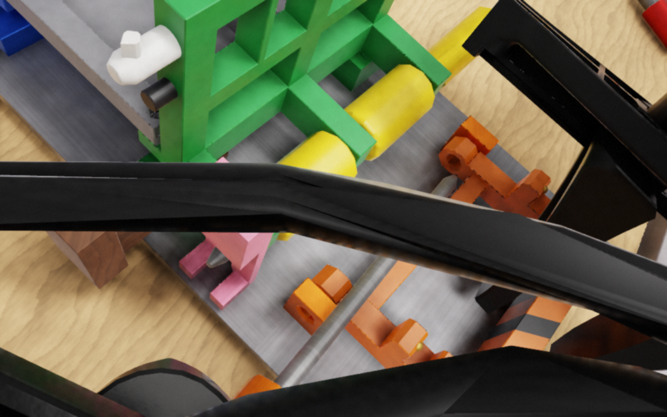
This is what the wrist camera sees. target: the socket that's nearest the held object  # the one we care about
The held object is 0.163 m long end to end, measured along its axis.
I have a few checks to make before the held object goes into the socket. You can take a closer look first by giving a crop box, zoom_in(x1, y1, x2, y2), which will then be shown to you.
zoom_in(400, 130, 500, 230)
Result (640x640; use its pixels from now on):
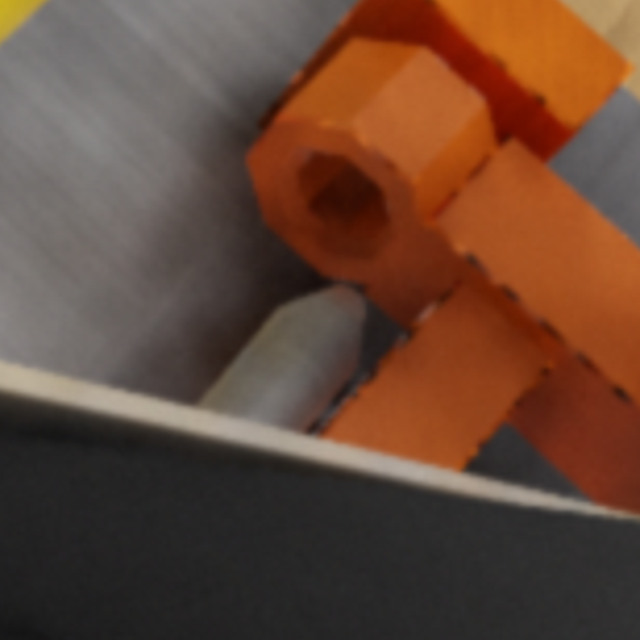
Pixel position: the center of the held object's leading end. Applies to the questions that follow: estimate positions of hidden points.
(347, 301)
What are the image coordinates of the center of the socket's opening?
(334, 203)
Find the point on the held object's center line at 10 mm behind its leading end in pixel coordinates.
(279, 385)
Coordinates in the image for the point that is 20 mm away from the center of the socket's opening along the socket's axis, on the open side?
(156, 389)
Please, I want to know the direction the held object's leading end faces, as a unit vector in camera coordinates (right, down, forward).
[0.56, -0.54, 0.63]
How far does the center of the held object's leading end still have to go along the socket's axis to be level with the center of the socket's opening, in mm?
7.3 mm
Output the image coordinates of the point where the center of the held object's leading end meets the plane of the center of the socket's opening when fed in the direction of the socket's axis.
(410, 233)
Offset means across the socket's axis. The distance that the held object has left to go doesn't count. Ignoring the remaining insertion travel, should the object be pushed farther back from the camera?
Yes.
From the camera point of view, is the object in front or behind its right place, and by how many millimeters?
In front, 2.8 mm
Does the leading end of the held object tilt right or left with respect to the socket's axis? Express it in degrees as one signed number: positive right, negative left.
-2
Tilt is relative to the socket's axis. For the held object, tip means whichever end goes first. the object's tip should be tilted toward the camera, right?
yes
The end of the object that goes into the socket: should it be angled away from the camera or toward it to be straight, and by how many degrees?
Toward the camera, 12°
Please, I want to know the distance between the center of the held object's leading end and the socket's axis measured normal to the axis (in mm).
5.6 mm
